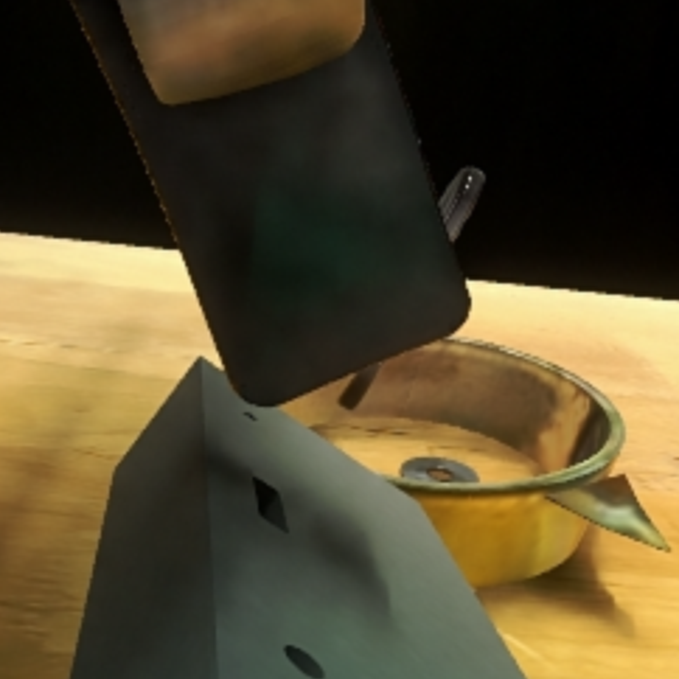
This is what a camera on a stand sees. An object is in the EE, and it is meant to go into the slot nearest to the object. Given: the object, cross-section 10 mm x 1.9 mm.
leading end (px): [342, 403]
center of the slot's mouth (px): [269, 503]
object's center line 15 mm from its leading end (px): [418, 269]
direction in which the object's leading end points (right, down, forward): [-0.49, 0.87, 0.07]
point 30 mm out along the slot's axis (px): [454, 255]
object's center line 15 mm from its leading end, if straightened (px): [434, 279]
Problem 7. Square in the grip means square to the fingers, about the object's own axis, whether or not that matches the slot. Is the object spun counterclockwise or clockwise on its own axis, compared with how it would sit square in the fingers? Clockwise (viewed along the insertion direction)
clockwise
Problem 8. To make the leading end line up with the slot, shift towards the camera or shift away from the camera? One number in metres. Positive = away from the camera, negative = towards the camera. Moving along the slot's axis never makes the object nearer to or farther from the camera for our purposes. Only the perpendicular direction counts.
0.000
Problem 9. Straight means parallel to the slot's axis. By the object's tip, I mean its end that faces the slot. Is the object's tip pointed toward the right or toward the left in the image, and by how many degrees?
Toward the right, 7°
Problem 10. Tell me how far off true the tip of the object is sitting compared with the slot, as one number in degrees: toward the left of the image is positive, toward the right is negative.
-7°
